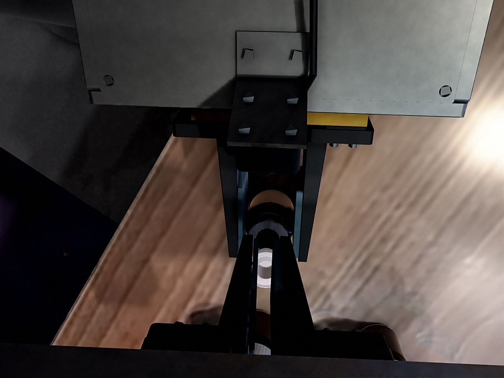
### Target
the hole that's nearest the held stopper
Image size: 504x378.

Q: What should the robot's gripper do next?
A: Swing the held stopper's rear end 3° to the left, pivoting on its leading end. Move the held stopper 6.3 mm nearer to the camera. Then push it straight in.
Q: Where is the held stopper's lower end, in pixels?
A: [265, 258]
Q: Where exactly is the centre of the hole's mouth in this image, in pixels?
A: [267, 240]
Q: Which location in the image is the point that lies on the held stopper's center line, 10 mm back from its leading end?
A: [265, 267]
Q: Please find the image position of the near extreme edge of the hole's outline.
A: [269, 229]
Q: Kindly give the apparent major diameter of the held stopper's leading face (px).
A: 22
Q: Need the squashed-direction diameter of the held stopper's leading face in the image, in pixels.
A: 20
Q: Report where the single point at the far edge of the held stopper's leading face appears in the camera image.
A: [264, 268]
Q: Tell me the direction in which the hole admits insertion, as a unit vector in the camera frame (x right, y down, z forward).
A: [0.09, -0.26, 0.96]
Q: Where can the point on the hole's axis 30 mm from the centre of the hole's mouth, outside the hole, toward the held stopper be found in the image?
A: [263, 267]
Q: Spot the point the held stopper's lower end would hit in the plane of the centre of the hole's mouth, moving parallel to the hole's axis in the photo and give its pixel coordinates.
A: [266, 252]
